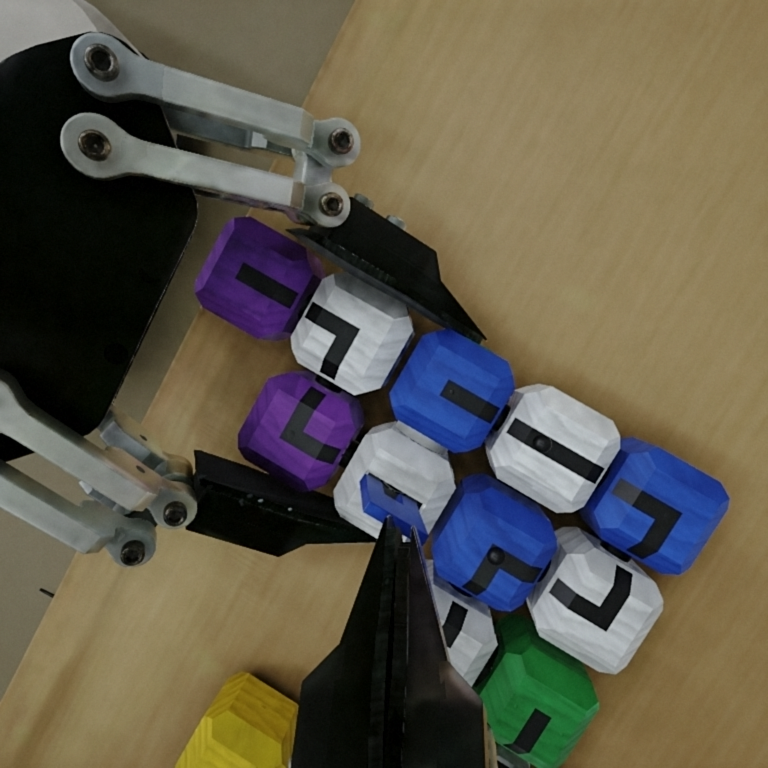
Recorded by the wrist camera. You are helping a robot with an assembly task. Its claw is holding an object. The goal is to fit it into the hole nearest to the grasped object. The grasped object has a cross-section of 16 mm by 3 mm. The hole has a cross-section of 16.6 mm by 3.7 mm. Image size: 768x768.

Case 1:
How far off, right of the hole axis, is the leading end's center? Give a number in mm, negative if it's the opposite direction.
-1.0
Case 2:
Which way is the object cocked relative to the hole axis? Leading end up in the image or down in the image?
up
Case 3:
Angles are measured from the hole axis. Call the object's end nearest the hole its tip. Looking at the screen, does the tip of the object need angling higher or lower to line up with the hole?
Lower
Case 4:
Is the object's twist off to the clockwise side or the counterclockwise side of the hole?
clockwise
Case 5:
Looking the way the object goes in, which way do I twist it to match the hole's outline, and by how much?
Counterclockwise, 3°
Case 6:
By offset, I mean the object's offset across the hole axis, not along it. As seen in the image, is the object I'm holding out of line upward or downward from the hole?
upward
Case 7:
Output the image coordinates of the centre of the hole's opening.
(392, 494)
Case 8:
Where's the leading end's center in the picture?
(387, 489)
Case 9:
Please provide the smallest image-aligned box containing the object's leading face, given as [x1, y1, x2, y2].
[360, 471, 413, 506]
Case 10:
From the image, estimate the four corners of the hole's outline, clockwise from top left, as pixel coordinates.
(368, 472), (422, 504), (415, 516), (361, 484)
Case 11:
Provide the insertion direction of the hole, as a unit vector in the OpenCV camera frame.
[0.10, -0.04, 0.99]
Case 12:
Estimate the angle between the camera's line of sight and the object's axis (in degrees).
21°
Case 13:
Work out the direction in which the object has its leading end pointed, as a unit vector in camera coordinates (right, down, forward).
[-0.08, -0.15, 0.98]
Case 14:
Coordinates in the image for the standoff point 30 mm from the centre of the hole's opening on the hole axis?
(380, 529)
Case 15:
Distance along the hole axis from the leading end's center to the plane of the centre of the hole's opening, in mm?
Can't tell exactly when looking along the axis: roughly 2 to 17 mm. A side view would help.
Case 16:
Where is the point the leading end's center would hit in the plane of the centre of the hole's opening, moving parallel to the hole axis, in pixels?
(388, 485)
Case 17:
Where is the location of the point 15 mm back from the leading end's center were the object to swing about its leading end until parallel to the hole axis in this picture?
(381, 504)
